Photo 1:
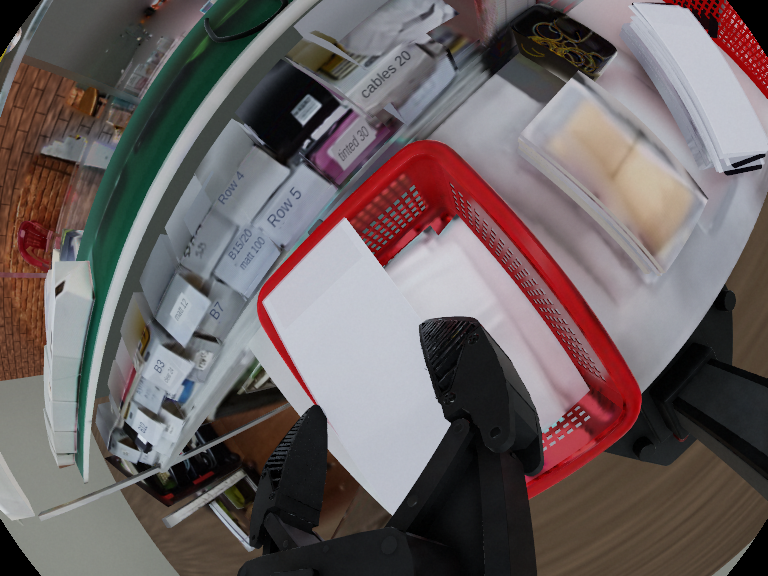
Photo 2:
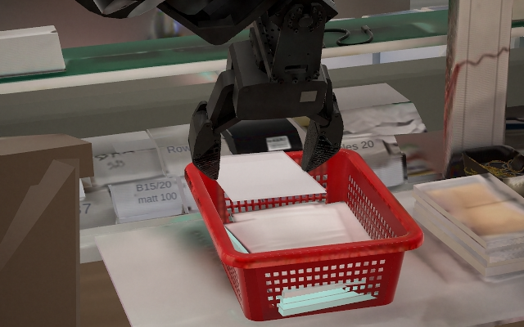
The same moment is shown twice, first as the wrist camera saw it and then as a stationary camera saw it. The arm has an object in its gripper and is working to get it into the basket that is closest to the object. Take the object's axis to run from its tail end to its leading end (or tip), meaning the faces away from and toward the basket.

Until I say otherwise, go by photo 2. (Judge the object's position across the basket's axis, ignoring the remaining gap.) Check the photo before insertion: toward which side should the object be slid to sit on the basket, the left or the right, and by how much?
The right, 36.5 mm

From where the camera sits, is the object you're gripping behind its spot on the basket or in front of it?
Behind

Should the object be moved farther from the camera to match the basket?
No

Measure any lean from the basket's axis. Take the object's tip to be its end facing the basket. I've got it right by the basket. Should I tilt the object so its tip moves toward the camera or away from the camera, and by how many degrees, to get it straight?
Tip away from the camera, 8°
